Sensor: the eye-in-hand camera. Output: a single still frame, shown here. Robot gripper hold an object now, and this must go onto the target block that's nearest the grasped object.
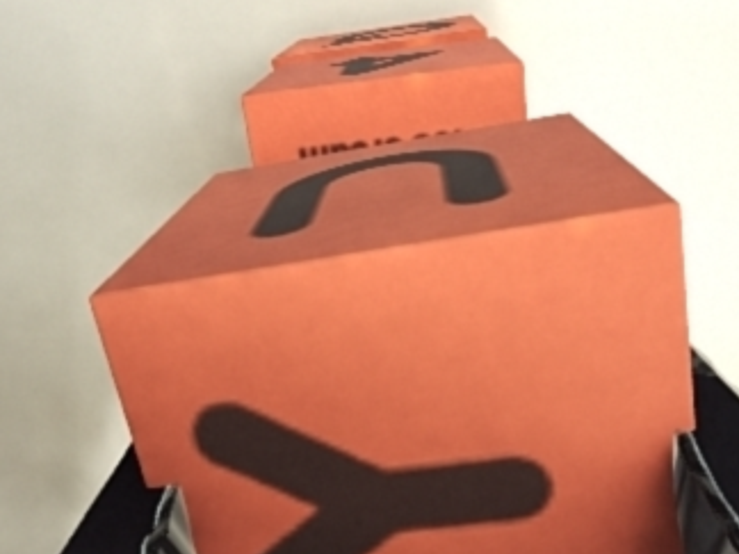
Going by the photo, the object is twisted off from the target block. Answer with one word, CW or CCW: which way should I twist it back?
CW

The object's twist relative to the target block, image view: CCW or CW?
CCW

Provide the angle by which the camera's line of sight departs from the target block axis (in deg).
16

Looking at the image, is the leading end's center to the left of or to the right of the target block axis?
right

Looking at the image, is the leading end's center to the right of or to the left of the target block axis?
right

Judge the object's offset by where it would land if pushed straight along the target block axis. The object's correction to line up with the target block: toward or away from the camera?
Toward

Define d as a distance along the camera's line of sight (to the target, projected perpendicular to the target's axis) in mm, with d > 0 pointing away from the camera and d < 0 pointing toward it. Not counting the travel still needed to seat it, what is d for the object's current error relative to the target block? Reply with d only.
4.0

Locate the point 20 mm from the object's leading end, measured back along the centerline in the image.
(418, 368)

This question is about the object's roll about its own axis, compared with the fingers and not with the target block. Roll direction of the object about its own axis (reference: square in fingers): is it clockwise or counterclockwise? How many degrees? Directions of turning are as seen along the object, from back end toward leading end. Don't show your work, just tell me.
1 deg counterclockwise

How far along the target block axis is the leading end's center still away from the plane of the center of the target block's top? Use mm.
34.8 mm

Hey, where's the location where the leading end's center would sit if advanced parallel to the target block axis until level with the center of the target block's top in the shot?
(417, 236)

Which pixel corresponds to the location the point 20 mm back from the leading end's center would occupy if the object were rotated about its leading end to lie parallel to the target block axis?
(418, 371)

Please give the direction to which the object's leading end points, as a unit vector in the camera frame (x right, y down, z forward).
[0.05, -0.34, 0.94]

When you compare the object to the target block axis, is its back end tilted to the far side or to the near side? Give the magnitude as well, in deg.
1 deg to the near side

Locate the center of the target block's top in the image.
(396, 215)
